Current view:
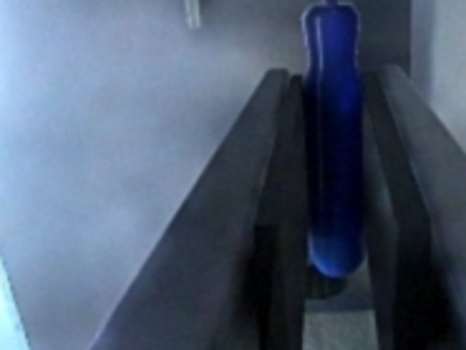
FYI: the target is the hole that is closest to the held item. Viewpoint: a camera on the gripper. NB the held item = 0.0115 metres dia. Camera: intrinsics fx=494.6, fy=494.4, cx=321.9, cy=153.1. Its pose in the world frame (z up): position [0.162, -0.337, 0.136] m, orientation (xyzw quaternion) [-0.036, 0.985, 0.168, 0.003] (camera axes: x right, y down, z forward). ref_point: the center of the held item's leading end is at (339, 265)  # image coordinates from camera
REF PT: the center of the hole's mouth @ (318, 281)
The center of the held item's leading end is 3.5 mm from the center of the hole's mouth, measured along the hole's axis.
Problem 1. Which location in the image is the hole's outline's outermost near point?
(318, 300)
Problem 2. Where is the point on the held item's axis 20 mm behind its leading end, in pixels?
(336, 173)
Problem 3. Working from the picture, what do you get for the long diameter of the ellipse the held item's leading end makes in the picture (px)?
48 px
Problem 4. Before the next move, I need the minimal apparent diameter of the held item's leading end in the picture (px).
27 px
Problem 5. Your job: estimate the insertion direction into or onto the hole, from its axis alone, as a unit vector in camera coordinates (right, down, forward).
[0.04, 0.94, 0.33]
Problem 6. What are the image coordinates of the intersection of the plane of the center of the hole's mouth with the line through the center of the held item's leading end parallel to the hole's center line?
(339, 280)
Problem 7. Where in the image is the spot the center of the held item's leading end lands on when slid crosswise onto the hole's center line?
(317, 265)
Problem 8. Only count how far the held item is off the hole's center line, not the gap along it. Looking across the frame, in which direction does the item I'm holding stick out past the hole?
To the right.
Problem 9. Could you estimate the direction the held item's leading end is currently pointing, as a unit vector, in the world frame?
[-0.11, 0.99, -0.02]
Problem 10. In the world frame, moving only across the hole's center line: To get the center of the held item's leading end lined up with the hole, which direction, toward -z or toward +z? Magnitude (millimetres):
0 mm
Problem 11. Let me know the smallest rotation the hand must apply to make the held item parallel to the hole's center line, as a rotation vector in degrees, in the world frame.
[1, 0, 0]
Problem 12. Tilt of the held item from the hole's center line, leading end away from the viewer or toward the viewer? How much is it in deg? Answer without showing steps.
Away, 1°
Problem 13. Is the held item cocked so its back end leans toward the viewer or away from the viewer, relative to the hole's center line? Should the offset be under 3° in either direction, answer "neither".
neither
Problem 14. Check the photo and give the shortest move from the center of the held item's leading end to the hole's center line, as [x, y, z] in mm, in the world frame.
[4.3, 0.5, -0.1]
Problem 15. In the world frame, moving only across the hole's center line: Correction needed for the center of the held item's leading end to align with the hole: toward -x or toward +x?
+x
